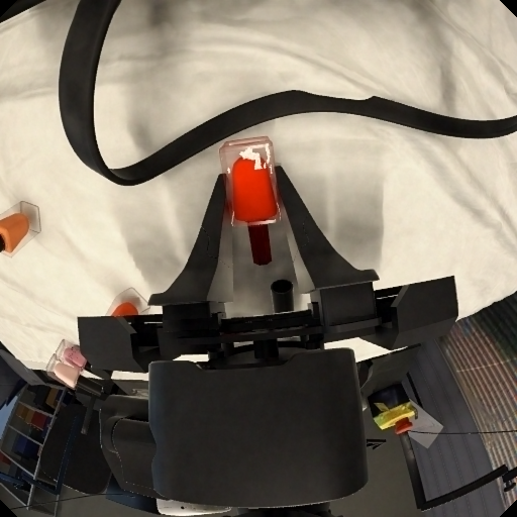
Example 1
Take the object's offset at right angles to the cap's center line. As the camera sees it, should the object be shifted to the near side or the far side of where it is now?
the far side
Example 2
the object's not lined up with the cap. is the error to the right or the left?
to the left
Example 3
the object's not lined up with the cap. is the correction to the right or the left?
to the right
